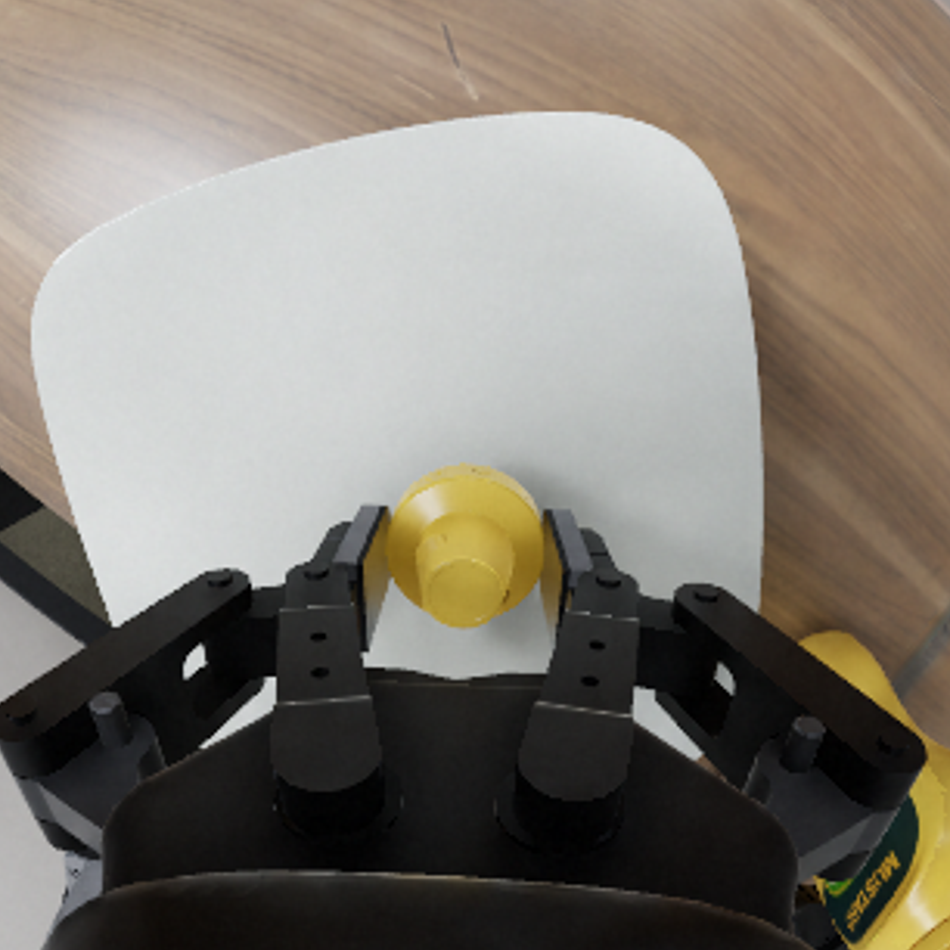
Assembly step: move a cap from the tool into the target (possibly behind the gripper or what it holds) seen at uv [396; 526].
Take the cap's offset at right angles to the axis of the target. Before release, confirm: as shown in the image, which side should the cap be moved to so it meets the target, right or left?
Left
